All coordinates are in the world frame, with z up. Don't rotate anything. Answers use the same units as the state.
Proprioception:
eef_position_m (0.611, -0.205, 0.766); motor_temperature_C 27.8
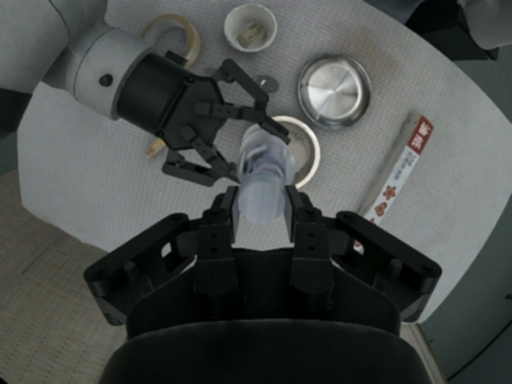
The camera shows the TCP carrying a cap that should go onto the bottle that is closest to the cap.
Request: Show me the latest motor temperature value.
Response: 27.8 C
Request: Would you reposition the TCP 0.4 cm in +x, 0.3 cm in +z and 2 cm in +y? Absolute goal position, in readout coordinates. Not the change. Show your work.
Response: Now at (0.611, -0.205, 0.766)
Move by (0.004, 0.020, 0.003)
x: 0.611 + 0.004 = 0.615
y: -0.205 + 0.020 = -0.185
z: 0.766 + 0.003 = 0.769
Answer: (0.615, -0.185, 0.769)
